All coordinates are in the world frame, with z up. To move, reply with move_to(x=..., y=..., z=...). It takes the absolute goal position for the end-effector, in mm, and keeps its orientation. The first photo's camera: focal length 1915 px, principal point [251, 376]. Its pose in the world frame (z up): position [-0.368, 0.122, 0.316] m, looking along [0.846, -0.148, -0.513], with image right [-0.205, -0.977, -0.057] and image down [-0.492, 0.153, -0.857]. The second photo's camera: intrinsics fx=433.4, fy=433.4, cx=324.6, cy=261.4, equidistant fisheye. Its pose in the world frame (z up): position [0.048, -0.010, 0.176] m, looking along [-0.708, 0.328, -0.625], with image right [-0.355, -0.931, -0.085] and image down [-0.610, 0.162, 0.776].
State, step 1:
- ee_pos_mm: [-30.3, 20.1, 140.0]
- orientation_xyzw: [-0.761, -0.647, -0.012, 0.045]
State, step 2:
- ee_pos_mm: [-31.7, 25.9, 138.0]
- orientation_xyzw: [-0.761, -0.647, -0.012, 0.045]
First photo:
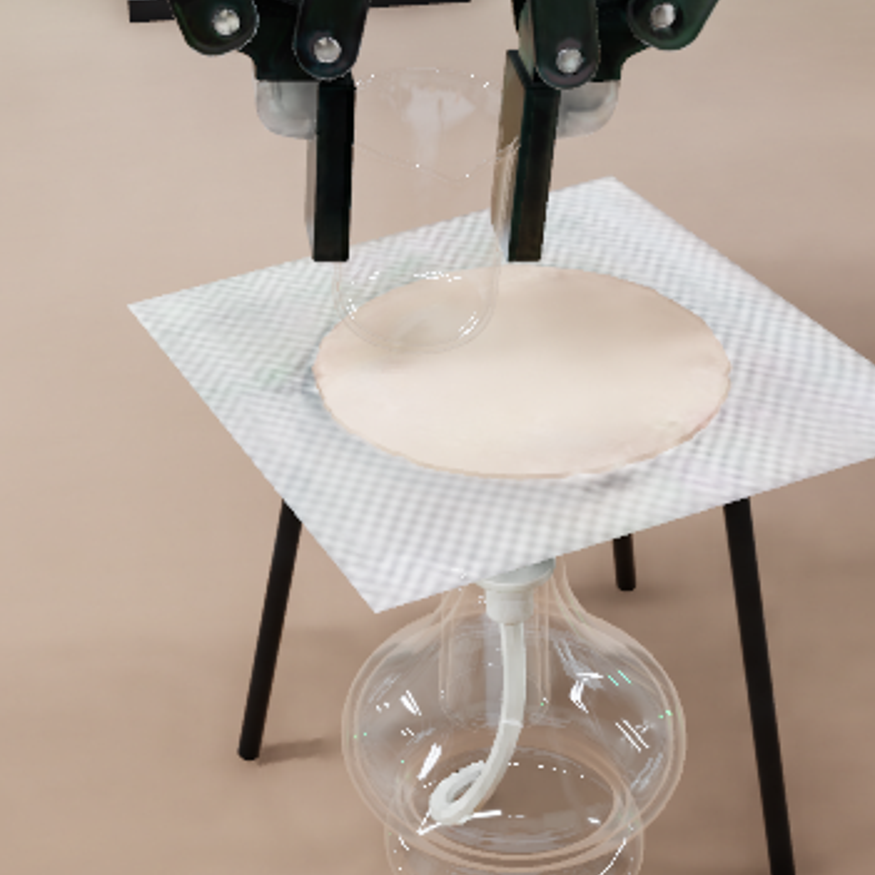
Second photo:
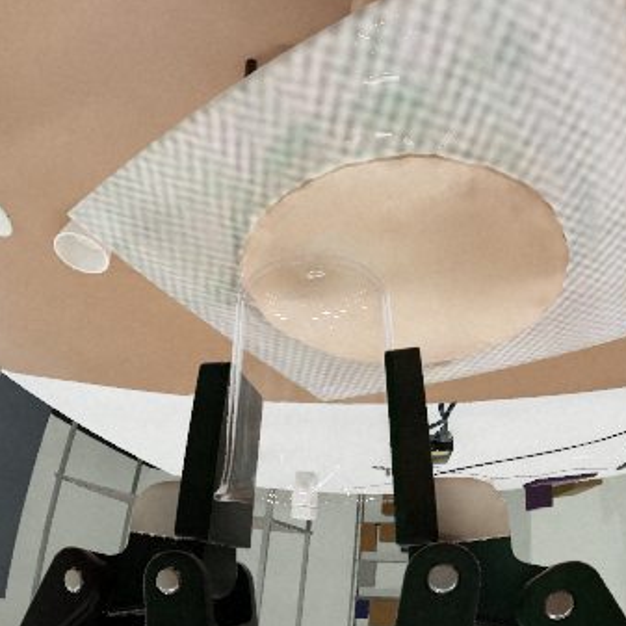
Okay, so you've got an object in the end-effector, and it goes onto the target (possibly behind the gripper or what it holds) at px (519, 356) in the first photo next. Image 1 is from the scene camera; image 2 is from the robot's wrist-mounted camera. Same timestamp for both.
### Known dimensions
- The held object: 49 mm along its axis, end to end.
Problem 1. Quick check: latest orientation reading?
[-0.761, -0.647, -0.012, 0.045]
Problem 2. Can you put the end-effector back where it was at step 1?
move_to(x=-30.3, y=20.1, z=140.0)
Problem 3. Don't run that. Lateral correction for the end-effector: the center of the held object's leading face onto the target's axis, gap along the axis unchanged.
move_to(x=-47.7, y=7.4, z=138.0)
